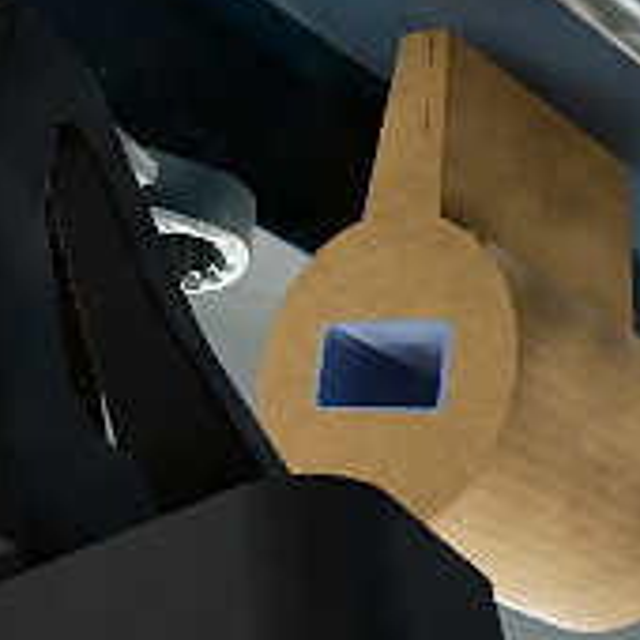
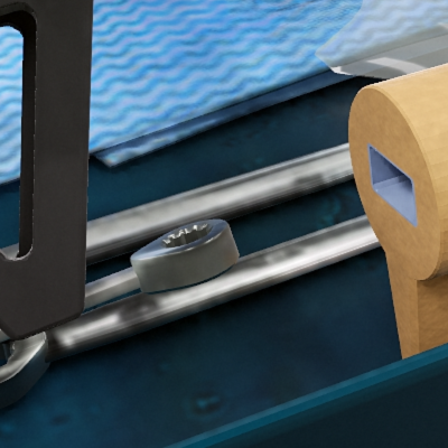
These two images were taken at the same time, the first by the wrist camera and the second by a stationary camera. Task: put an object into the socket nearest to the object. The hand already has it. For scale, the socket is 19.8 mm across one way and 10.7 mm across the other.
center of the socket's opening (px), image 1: (380, 365)
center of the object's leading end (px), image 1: (220, 261)
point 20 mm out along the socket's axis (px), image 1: (288, 317)
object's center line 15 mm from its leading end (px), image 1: (150, 200)
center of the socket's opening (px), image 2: (391, 184)
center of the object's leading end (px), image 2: (233, 238)
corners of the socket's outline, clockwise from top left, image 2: (369, 144), (411, 180), (415, 225), (373, 188)
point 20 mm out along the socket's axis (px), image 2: (305, 211)
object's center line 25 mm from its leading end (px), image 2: (114, 284)
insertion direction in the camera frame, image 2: [0.88, -0.26, 0.39]
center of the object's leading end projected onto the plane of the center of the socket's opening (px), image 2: (389, 189)
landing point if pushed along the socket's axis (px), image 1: (390, 351)
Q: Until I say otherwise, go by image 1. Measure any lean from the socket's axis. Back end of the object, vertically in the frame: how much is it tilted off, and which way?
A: 9°, up
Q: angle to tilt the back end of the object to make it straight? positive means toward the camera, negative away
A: -2°
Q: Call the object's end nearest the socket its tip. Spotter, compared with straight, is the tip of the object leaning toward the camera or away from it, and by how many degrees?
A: Away from the camera, 2°
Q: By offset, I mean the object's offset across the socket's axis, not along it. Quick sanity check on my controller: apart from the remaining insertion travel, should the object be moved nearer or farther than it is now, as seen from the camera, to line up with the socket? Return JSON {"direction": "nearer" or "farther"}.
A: {"direction": "farther"}
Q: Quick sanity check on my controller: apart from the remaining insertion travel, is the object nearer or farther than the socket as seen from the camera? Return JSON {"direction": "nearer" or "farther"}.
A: {"direction": "nearer"}
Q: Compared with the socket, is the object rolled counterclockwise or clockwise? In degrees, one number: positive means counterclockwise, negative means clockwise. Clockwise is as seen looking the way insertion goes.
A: 14
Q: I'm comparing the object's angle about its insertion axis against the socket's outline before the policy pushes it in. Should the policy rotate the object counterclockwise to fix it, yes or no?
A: No.
